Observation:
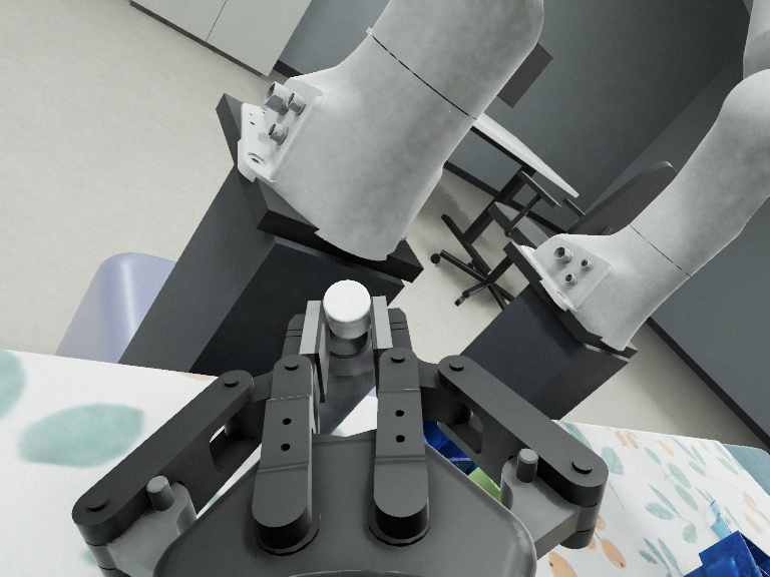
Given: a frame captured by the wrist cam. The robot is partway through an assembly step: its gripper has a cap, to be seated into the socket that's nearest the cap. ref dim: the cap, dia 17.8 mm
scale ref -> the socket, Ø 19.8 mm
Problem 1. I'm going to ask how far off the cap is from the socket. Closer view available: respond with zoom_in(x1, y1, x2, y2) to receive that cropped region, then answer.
zoom_in(290, 280, 400, 390)
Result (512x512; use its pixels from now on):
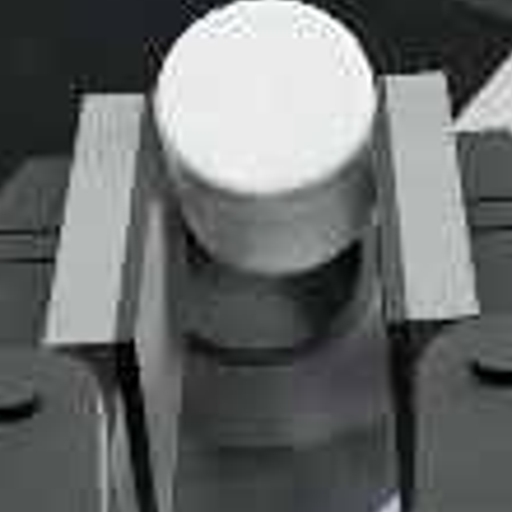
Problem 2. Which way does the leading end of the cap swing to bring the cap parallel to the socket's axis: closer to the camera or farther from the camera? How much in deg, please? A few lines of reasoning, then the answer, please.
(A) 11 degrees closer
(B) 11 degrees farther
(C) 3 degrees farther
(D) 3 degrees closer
Leading end at (277, 180)
10 mm back along its center line: (270, 134)
If it were straight, that would be at (281, 114)
The difference has a component of 18.7 px closer to the camera
At about 9.82 px/mm, that's 18.7 / 9.82 = 1.9 mm
Its rear end leans asin(1.9 / 10) = 11° that way, so its leading end points farther from the camera
=> A
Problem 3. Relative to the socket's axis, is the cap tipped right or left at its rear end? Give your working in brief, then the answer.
Leading end at (277, 180)
10 mm back along its center line: (270, 134)
If it were straight, that would be at (281, 114)
The difference has a component of 10.2 px left
At about 11.85 px/mm, that's 10.2 / 11.85 = 0.9 mm
Its rear end leans asin(0.9 / 10) = 5° that way, so its leading end points right
=> Left
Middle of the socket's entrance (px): (254, 254)
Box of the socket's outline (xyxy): [146, 163, 362, 349]
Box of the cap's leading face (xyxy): [177, 87, 378, 275]
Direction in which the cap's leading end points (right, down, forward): [0.00, 0.44, 0.90]
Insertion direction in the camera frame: [-0.09, 0.60, 0.80]
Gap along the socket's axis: 11.4 mm
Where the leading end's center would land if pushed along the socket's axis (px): (273, 249)
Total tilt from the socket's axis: 12 degrees
